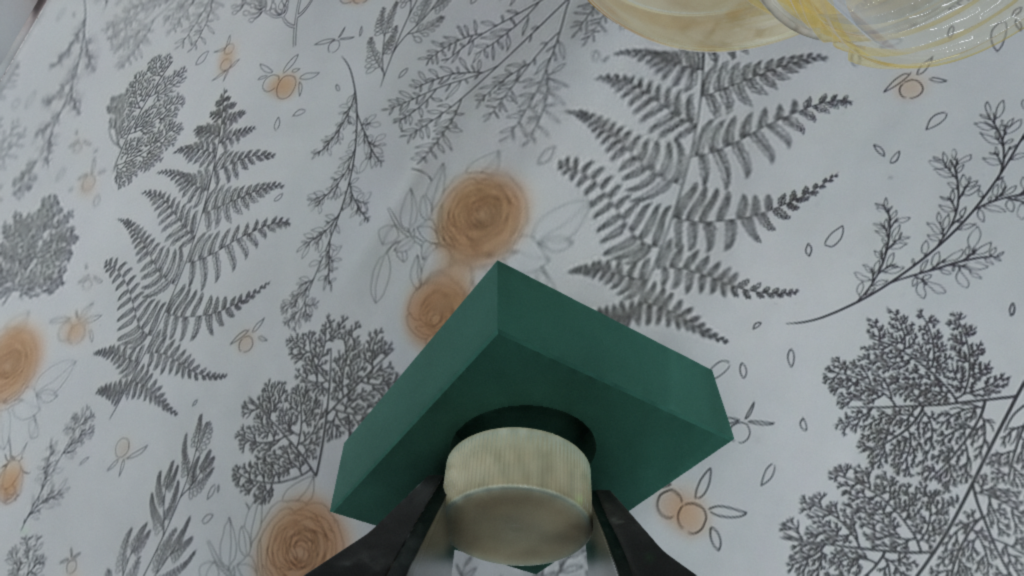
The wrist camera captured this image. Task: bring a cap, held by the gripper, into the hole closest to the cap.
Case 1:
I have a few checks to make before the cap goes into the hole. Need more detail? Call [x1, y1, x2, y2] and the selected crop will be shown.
[370, 296, 650, 576]
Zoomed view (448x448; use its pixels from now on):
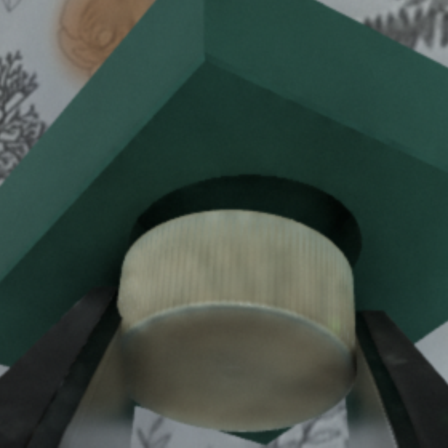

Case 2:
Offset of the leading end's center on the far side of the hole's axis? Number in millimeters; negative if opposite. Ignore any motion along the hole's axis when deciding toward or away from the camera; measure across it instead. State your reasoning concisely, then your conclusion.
Leading end at [237, 280], hole at [245, 248]
Gap along the axis ≈ 3.6 mm
Pushed straight in, it lands at [236, 257]
Its miss has a component of 8.0 px away from the camera
Scale that way ≈ 4.38 px/mm
Offset = 8.0 / 4.38 = 1.8 mm
Answer: 1.8

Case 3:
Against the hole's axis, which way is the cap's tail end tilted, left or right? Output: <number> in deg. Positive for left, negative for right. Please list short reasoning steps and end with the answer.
Leading end at [237, 280]
10 mm back along its center line: [233, 349]
If it were straight, that would be at [238, 350]
The difference has a component of 5.0 px left
At about 8.01 px/mm, that's 5.0 / 8.01 = 0.6 mm
Its tail end leans asin(0.6 / 10) = 3° that way, so its leading end points right
Answer: 3

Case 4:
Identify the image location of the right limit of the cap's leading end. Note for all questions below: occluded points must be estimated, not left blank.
[352, 283]

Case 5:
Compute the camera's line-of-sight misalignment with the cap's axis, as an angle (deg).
56°

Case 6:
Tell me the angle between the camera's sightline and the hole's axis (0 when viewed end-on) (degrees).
55°

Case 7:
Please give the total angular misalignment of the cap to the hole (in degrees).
4°
